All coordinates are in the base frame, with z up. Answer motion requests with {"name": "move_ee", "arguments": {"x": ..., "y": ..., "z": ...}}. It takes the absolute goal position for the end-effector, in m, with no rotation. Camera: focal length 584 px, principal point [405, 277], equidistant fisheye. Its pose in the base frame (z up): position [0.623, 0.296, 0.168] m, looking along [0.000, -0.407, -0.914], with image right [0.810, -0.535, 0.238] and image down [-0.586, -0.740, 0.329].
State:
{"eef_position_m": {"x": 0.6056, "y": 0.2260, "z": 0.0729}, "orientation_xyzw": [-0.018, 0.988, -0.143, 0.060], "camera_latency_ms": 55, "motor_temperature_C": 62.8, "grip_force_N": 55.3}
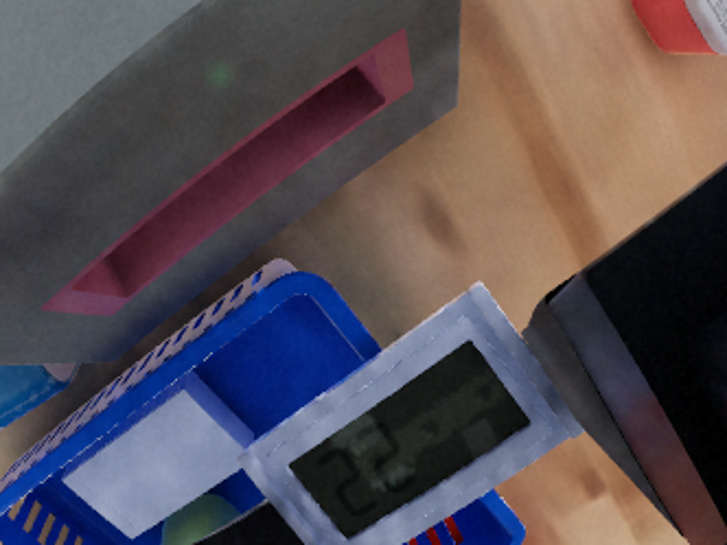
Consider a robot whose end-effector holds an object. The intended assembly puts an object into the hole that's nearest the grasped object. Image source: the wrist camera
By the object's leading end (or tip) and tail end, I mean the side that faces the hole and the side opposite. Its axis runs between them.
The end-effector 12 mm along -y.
{"name": "move_ee", "arguments": {"x": 0.6056, "y": 0.2140, "z": 0.0729}}

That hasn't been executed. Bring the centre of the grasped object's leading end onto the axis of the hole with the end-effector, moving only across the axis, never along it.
{"name": "move_ee", "arguments": {"x": 0.6085, "y": 0.2359, "z": 0.0892}}
